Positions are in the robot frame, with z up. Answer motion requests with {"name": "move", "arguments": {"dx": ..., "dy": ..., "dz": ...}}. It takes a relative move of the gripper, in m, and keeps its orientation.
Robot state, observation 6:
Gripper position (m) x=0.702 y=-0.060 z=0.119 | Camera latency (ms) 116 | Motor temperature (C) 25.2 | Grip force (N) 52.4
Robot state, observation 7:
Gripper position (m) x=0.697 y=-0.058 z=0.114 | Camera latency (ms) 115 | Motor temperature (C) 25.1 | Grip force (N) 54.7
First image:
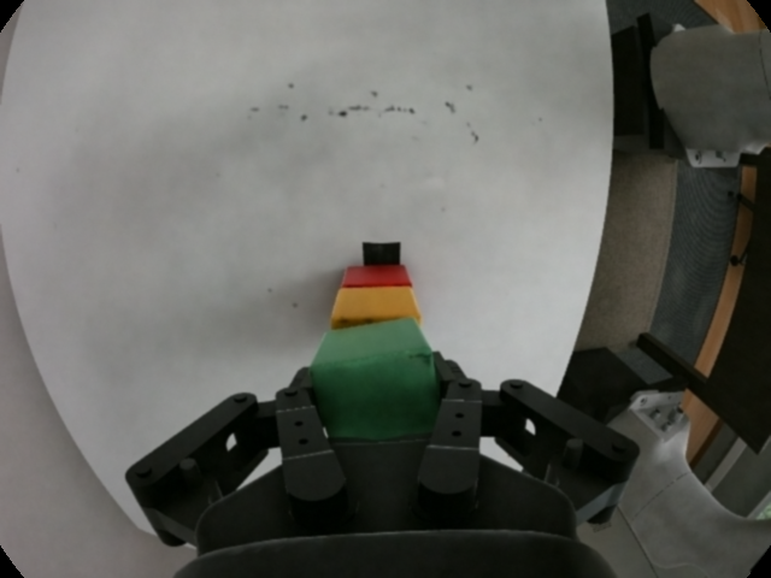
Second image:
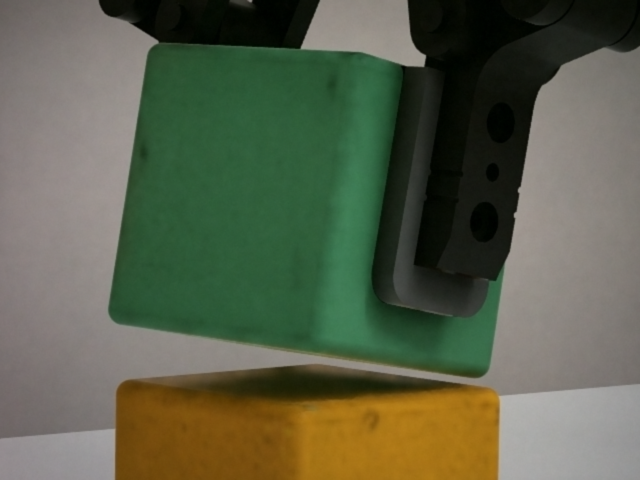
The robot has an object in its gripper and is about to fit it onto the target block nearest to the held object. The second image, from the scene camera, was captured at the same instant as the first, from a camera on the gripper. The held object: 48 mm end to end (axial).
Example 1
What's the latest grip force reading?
54.7 N
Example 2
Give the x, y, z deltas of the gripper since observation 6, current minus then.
x=-0.005 y=0.002 z=-0.005
